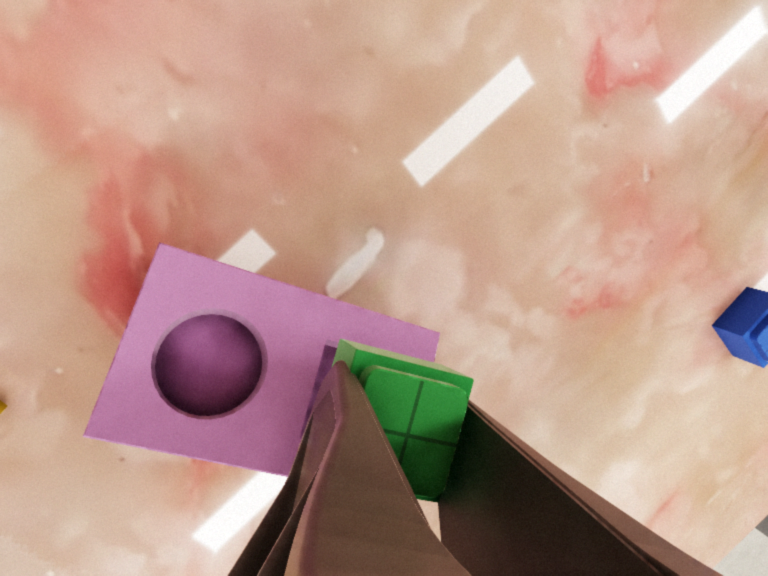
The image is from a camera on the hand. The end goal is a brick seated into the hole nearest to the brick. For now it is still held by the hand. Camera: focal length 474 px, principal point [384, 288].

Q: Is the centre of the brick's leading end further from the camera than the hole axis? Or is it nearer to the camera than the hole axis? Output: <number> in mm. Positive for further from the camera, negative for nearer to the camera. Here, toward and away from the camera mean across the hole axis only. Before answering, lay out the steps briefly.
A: Leading end at [377, 407], hole at [360, 401]
Gap along the axis ≈ 24.0 mm
Pushed straight in, it lands at [352, 403]
Its miss has a component of 7.8 px nearer to the camera
Scale that way ≈ 2.92 px/mm
Offset = 7.8 / 2.92 = 2.7 mm
Final answer: -2.7
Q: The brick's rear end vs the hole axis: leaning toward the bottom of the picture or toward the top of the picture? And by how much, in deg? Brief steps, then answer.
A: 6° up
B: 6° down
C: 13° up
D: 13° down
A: Leading end at [377, 407]
20 mm back along its center line: [401, 430]
If it were straight, that would be at [407, 411]
The difference has a component of 18.9 px toward the bottom of the picture
At about 4.34 px/mm, that's 18.9 / 4.34 = 4.4 mm
Its rear end leans asin(4.4 / 20) = 13° that way, so its leading end points toward the top of the picture
Final answer: D
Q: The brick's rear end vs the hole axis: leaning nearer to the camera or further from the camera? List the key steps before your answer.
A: Leading end at [377, 407]
20 mm back along its center line: [401, 430]
If it were straight, that would be at [407, 411]
The difference has a component of 2.3 px nearer to the camera
At about 3.84 px/mm, that's 2.3 / 3.84 = 0.6 mm
Its rear end leans asin(0.6 / 20) = 2° that way, so its leading end points further from the camera
Final answer: Nearer
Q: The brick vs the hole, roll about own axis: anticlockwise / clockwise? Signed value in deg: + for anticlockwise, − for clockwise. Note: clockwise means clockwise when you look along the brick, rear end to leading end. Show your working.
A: Across its leading end, its midline runs from [362, 463] to [393, 351]
Matched to the hole, that would run from [360, 462] to [395, 352]
So it's rolled about 2° anticlockwise
Final answer: 2
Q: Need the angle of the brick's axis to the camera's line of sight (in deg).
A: 23
